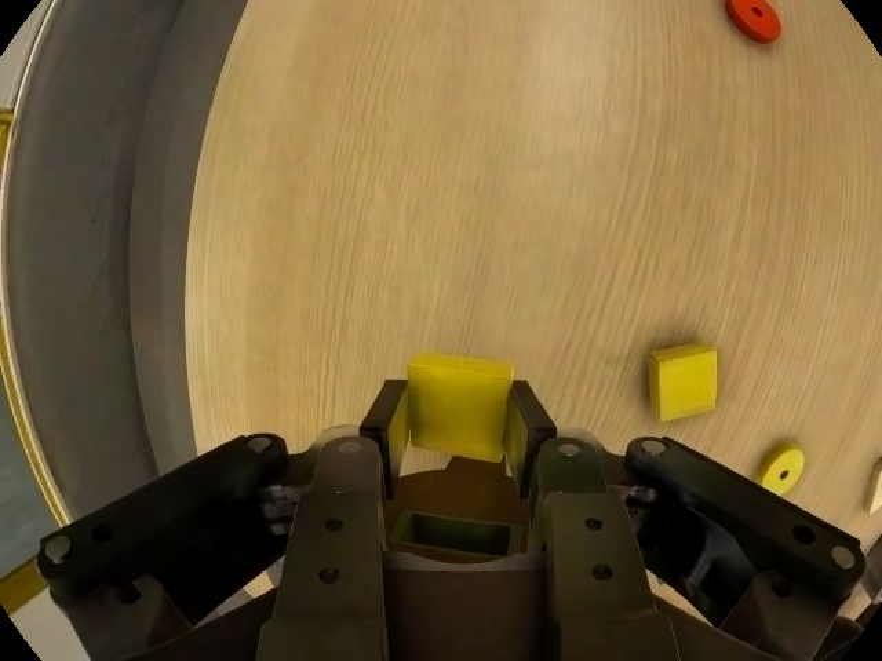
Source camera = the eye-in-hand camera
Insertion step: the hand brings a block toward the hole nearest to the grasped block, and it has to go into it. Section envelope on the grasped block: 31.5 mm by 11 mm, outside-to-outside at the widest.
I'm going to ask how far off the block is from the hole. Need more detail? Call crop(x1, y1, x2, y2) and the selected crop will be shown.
crop(270, 310, 600, 640)
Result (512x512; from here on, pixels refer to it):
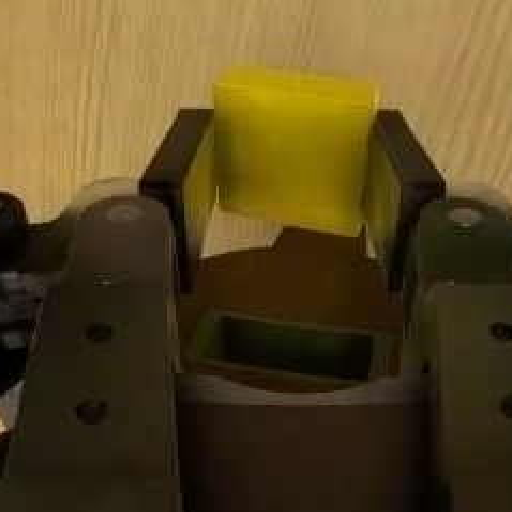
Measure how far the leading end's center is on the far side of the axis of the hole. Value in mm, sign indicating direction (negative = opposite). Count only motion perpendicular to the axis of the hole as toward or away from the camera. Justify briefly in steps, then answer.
Leading end at (292, 212), hole at (289, 348)
Gap along the axis ≈ 23.0 mm
Pushed straight in, it lands at (291, 291)
Its miss has a component of 56.7 px further from the camera
Scale that way ≈ 2.84 px/mm
Offset = 56.7 / 2.84 = 20.0 mm
=> 20.0
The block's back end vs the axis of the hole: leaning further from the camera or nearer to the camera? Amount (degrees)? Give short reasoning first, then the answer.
Leading end at (292, 212)
30 mm back along its center line: (296, 91)
If it were straight, that would be at (294, 85)
The difference has a component of 5.8 px nearer to the camera
At about 1.58 px/mm, that's 5.8 / 1.58 = 3.7 mm
Its back end leans asin(3.7 / 30) = 7° that way, so its leading end points further from the camera
=> Nearer, 7°
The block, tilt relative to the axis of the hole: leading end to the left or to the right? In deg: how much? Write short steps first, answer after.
Leading end at (292, 212)
30 mm back along its center line: (296, 91)
If it were straight, that would be at (294, 85)
The difference has a component of 1.9 px to the right
At about 5.03 px/mm, that's 1.9 / 5.03 = 0.4 mm
Its back end leans asin(0.4 / 30) = 1° that way, so its leading end points to the left
=> Left, 1°
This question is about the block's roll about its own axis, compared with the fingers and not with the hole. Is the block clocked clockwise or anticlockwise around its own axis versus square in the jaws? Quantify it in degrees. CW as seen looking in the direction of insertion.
Clockwise, 16°
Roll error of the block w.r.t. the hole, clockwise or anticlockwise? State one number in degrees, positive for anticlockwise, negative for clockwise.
-4
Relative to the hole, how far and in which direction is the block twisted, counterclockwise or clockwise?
It's twisted 4° clockwise.
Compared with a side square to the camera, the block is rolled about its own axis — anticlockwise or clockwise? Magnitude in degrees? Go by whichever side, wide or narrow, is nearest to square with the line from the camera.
Clockwise, 15°
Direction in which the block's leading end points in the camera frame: [0.00, 0.94, 0.33]
